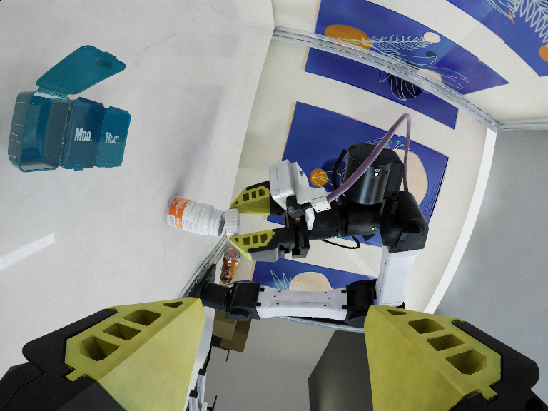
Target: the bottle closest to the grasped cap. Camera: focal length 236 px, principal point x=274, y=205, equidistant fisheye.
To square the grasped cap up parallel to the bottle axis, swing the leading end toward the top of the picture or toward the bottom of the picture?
Up
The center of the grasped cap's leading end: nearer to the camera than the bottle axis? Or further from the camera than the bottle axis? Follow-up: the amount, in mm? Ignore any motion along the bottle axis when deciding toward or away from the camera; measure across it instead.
Hard to tell from this view: probably between 10.0 mm nearer and 18.0 mm further. I'd look again from closer, or from another side.
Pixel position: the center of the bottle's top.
x=222, y=224
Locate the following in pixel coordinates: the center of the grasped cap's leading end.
x=227, y=224
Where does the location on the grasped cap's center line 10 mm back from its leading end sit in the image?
x=235, y=224
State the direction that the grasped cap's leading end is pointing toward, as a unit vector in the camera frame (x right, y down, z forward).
[-1.00, 0.07, -0.03]
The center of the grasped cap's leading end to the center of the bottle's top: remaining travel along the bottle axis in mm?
8.1 mm
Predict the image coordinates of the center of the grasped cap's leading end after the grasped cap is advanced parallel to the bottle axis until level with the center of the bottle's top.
x=222, y=223
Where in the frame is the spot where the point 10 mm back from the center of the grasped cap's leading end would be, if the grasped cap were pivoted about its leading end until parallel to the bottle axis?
x=234, y=226
